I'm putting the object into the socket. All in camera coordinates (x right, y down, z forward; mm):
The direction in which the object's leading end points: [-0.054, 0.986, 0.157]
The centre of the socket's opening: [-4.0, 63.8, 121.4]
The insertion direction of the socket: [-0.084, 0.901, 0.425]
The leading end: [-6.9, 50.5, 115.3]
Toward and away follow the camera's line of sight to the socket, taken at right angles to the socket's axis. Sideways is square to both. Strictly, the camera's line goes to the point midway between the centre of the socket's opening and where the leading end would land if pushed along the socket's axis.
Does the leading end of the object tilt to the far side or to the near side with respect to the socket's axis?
Near side

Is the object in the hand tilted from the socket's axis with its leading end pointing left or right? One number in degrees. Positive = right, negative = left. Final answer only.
2

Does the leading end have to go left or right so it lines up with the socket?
Right

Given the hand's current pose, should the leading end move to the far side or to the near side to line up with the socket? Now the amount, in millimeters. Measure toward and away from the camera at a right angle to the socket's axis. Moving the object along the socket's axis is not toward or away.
0.0 mm
